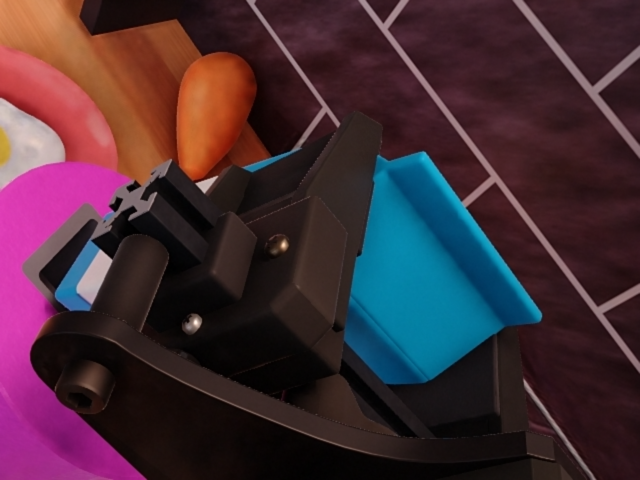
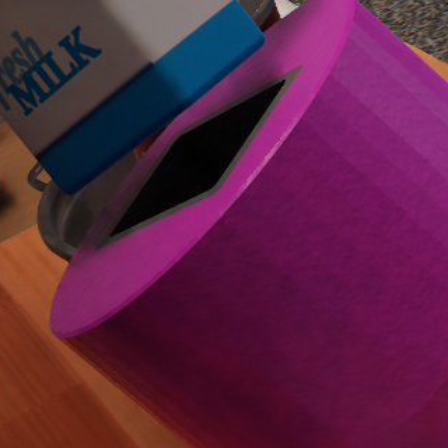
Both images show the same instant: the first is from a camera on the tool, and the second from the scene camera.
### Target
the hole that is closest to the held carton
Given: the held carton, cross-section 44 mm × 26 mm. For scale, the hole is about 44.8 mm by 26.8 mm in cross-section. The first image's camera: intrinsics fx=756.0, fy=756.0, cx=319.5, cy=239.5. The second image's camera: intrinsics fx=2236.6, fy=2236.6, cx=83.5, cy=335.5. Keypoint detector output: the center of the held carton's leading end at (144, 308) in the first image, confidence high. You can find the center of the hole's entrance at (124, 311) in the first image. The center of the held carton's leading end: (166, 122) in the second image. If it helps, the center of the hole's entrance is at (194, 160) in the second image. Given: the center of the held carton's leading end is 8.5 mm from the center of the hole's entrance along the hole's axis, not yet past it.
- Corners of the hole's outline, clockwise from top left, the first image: (92, 216), (197, 341), (156, 410), (35, 275)
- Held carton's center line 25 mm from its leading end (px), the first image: (212, 295)
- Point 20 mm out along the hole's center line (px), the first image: (180, 285)
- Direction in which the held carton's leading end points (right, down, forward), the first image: [-0.76, 0.17, 0.63]
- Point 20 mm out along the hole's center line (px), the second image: (114, 91)
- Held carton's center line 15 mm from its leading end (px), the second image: (116, 58)
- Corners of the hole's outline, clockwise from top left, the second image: (177, 137), (288, 77), (213, 187), (107, 238)
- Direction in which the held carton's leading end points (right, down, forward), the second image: [0.62, 0.78, 0.07]
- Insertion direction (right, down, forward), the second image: [0.75, 0.62, 0.23]
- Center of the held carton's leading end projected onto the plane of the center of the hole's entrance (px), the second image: (200, 151)
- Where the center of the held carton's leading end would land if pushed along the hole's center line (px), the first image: (121, 319)

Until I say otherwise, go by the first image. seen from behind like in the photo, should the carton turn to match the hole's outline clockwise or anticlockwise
clockwise

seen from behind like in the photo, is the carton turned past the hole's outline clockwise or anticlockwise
anticlockwise

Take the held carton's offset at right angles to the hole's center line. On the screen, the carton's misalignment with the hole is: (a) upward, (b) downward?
(b) downward

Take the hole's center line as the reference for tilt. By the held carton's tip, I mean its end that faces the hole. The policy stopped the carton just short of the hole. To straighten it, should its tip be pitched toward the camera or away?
Its tip should be pitched toward the camera.

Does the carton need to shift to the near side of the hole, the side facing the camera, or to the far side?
far

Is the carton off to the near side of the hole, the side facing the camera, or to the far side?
near

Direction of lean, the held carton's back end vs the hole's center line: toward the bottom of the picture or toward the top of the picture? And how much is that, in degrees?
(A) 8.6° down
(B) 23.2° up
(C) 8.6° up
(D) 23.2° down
A

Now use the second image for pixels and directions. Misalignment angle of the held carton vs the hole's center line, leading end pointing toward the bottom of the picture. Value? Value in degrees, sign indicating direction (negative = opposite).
10.5
